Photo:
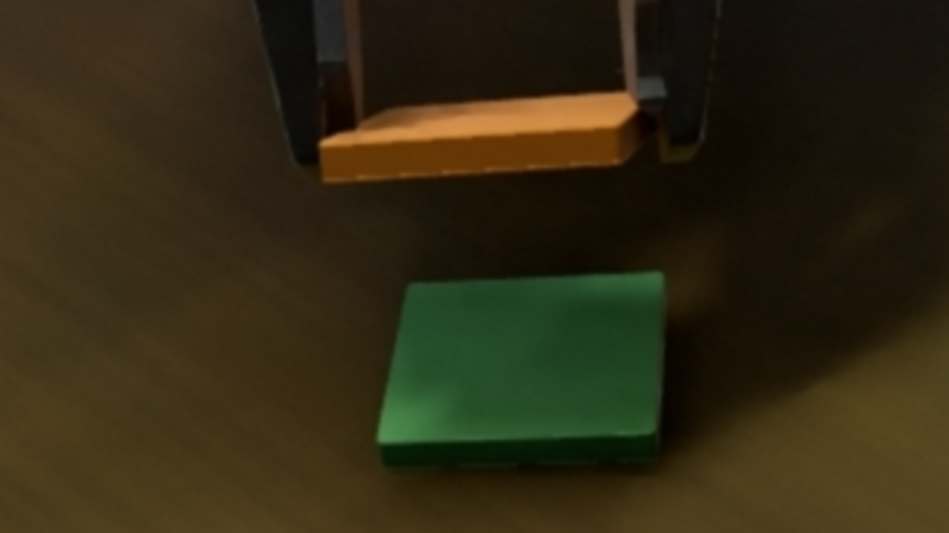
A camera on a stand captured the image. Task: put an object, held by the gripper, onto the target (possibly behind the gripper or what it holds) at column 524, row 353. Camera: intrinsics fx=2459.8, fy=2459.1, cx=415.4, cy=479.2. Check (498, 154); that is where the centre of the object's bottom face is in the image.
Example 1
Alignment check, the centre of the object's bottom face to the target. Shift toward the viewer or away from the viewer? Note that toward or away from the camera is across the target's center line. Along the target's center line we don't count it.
Away

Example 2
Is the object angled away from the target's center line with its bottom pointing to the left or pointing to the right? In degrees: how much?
3° left

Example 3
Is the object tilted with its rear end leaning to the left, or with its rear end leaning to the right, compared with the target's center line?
Right

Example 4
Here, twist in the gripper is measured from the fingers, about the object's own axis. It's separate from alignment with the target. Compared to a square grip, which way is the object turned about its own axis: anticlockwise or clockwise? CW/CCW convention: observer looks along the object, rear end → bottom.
Clockwise

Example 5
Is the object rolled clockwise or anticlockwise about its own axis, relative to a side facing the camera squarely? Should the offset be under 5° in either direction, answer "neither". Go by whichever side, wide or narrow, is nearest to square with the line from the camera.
Clockwise

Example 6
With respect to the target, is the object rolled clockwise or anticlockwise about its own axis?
Clockwise

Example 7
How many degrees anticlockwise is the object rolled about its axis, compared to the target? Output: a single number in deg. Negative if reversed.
-4

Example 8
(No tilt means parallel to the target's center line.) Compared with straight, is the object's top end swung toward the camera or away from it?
The top end is swung away from the camera.

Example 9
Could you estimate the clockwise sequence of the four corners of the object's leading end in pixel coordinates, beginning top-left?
(320, 183), (391, 145), (662, 127), (622, 165)

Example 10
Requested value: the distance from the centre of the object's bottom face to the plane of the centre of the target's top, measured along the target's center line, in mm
23.1

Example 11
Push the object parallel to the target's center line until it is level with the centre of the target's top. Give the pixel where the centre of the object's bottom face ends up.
(526, 373)

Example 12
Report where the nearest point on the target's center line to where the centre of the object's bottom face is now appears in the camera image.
(497, 136)
